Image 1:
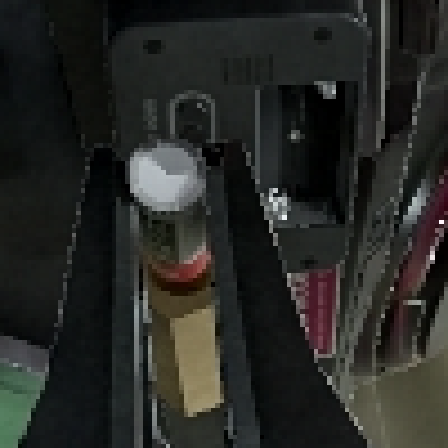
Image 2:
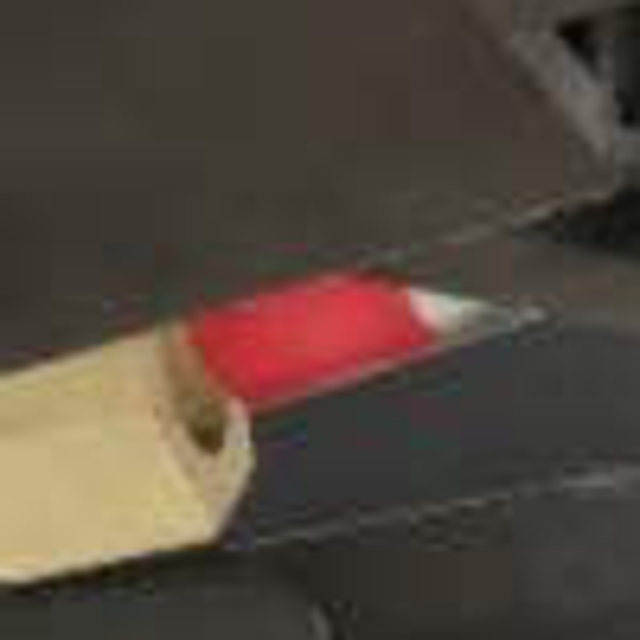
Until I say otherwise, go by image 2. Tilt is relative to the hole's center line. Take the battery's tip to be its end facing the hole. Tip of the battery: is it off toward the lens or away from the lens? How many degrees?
Away from the lens, 12°

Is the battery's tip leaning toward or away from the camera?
It's leaning away from the camera.

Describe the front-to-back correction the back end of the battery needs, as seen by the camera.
Leaning away from the camera

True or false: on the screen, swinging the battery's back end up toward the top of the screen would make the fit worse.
True

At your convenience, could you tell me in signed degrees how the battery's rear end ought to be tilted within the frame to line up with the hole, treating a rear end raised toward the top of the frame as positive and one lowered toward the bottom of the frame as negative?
-7°
